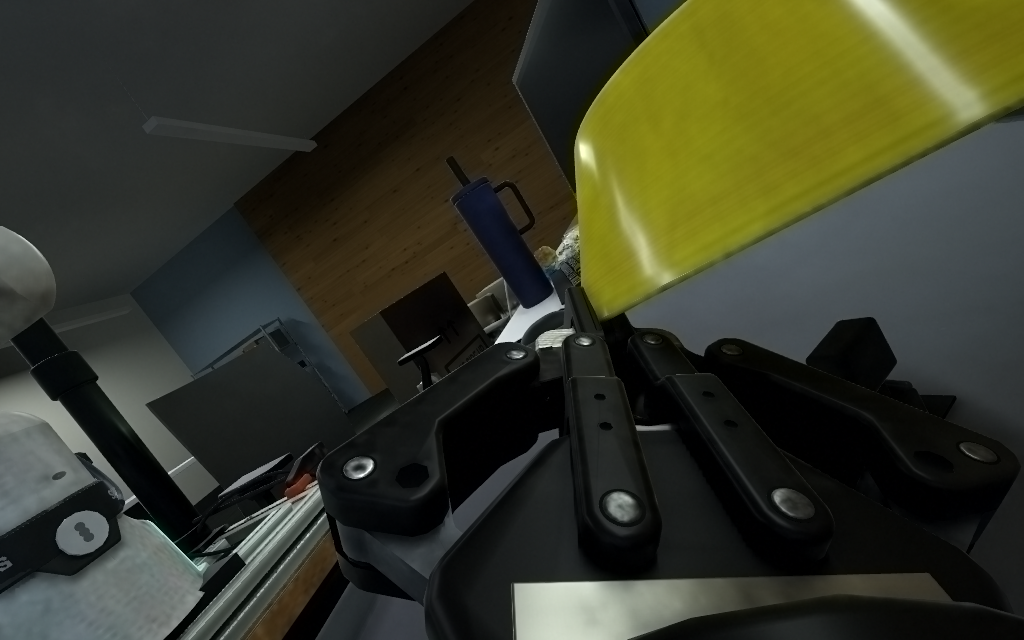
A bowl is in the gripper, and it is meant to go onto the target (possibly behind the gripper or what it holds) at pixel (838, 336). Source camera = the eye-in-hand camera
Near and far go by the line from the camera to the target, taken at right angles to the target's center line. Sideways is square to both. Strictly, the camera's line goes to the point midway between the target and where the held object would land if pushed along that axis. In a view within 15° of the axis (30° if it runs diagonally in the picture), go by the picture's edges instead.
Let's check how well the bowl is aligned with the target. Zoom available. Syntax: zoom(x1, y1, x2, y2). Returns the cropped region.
zoom(444, 0, 1024, 580)
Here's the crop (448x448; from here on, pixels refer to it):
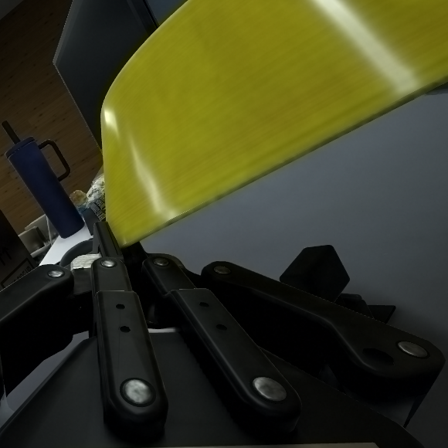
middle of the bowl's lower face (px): (287, 164)
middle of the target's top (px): (304, 260)
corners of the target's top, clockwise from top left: (303, 246), (332, 242), (306, 276), (276, 277)
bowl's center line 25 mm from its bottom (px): (259, 116)
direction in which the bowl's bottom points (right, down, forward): [0.46, 0.89, -0.09]
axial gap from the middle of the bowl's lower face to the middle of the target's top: 51.9 mm
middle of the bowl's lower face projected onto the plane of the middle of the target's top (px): (338, 261)
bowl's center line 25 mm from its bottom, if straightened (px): (261, 114)
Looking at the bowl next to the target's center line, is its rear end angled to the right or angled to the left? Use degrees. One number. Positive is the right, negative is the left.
-2
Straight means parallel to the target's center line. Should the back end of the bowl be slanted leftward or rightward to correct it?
It should be slanted rightward.
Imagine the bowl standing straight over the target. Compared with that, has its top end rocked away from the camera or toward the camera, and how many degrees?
Away from the camera, 15 degrees.
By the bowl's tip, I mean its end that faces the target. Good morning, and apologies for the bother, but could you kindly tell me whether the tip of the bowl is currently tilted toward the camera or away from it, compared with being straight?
Toward
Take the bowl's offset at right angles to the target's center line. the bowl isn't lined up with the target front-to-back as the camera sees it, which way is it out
forward, toward the camera
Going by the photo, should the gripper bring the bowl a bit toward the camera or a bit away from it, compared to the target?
A bit away from the camera, 12.2 mm.
